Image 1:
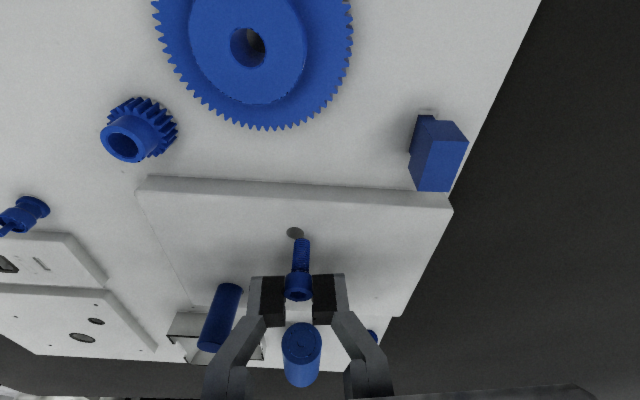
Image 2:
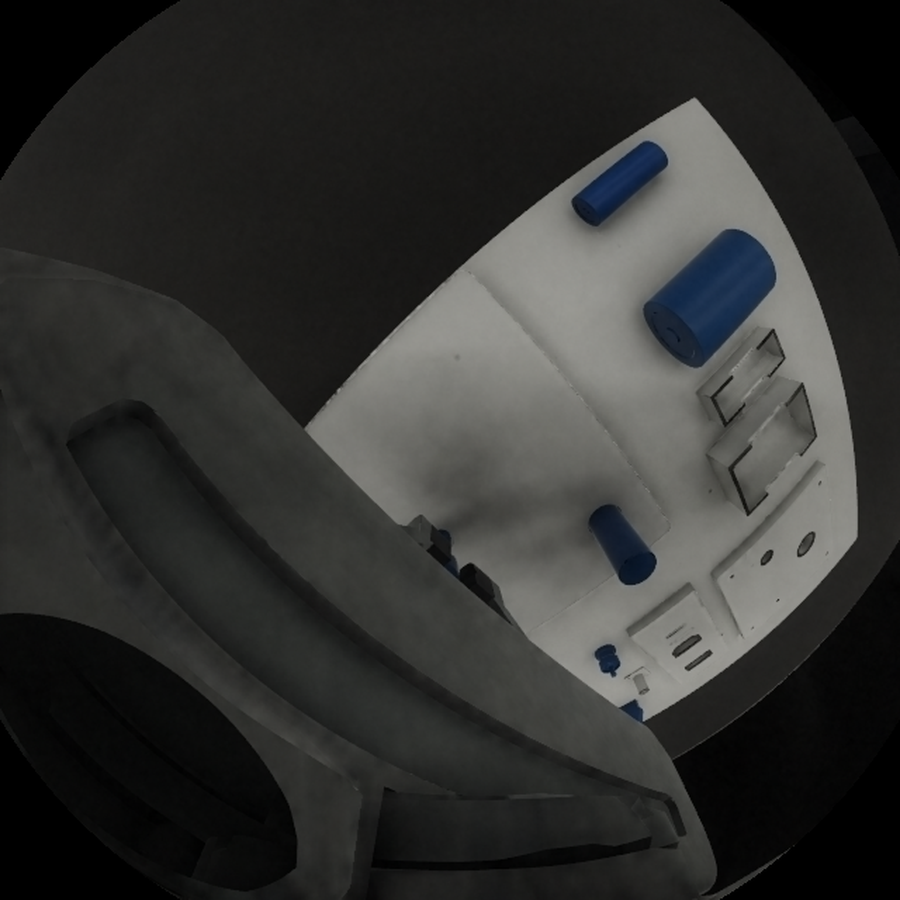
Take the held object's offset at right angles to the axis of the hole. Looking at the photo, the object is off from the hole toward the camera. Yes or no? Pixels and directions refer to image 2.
Yes
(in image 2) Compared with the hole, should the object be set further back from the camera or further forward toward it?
Further back
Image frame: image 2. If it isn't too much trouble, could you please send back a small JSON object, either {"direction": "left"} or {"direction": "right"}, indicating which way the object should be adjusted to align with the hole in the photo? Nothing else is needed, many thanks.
{"direction": "right"}
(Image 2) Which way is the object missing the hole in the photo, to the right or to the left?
It's missing it to the left.
